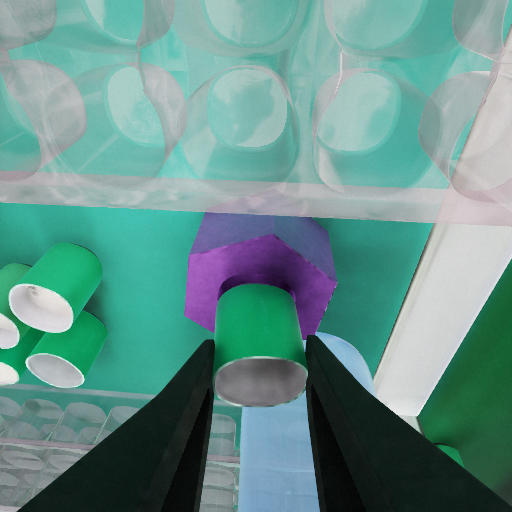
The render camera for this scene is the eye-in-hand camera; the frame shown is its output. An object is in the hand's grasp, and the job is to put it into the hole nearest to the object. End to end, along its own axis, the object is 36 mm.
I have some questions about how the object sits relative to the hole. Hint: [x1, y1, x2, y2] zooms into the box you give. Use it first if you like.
[190, 200, 390, 400]
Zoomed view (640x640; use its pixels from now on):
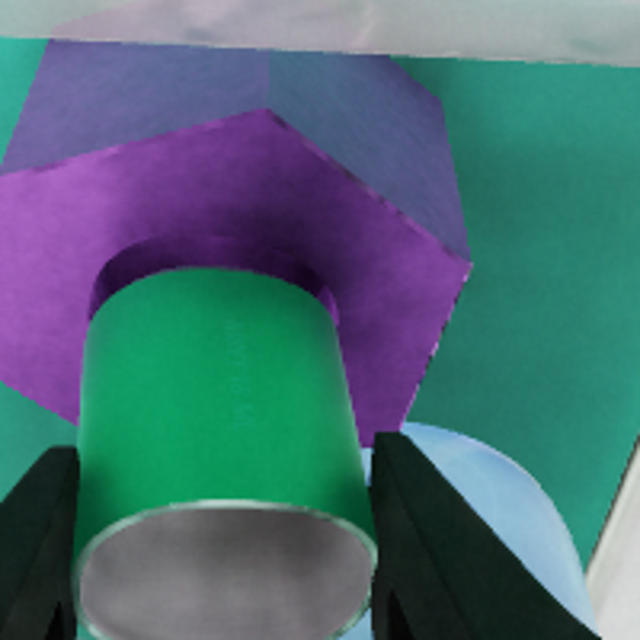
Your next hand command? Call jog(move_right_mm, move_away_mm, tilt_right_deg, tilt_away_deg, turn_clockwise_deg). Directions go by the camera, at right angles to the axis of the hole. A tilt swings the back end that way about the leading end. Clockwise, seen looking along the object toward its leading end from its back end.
jog(0.3, 1.6, -7, 0, 0)
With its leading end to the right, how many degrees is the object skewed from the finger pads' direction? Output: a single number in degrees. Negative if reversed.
-4
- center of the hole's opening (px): x=211, y=324
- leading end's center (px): x=208, y=330
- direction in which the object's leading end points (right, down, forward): [-0.05, -0.61, 0.79]
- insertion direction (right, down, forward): [0.07, -0.60, 0.80]
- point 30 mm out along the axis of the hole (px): x=191, y=525
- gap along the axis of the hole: 3 mm
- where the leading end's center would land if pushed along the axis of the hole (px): x=210, y=315
